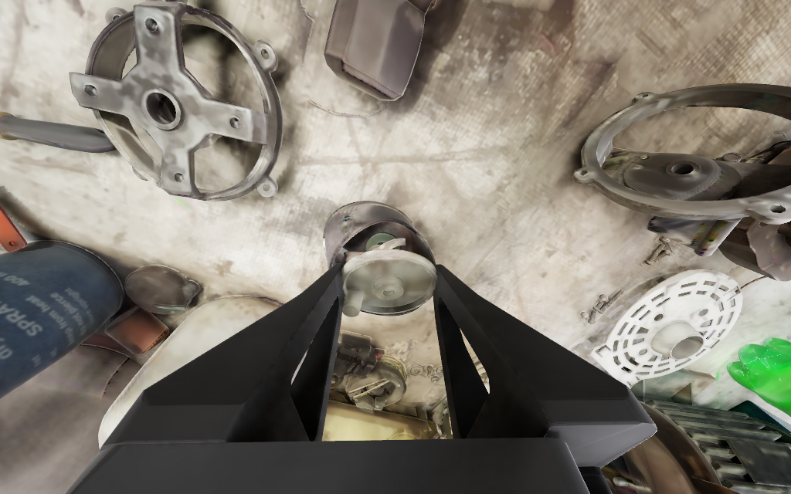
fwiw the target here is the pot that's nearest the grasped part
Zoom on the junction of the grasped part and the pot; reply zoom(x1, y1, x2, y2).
zoom(210, 80, 530, 400)
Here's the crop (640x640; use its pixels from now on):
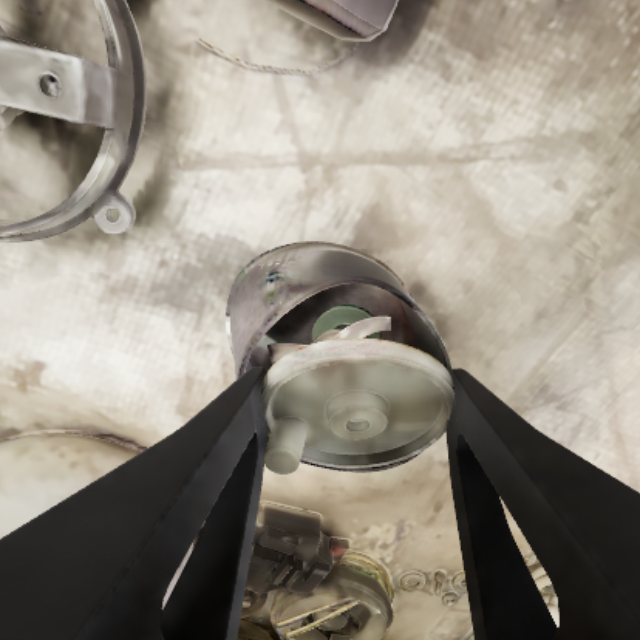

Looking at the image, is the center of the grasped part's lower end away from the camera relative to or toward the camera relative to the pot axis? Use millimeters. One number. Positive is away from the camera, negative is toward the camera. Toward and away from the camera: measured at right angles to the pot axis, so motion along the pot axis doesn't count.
-23.8

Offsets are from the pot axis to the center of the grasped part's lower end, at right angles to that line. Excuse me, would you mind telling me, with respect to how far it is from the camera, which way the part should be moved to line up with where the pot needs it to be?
Farther from the camera

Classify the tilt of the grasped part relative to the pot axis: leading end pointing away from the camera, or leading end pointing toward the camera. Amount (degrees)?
toward, 18°

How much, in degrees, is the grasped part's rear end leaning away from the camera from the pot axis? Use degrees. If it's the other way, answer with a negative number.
18

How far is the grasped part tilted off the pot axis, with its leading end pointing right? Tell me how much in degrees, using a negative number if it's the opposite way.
2

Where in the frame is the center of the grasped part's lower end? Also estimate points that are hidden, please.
[357, 398]

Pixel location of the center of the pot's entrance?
[351, 387]

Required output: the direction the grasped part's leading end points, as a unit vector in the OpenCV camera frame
[-0.04, -0.72, 0.69]

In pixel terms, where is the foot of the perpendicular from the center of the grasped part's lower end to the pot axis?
[357, 475]

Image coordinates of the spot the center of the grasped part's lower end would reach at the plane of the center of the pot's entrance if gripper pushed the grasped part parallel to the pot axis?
[351, 321]
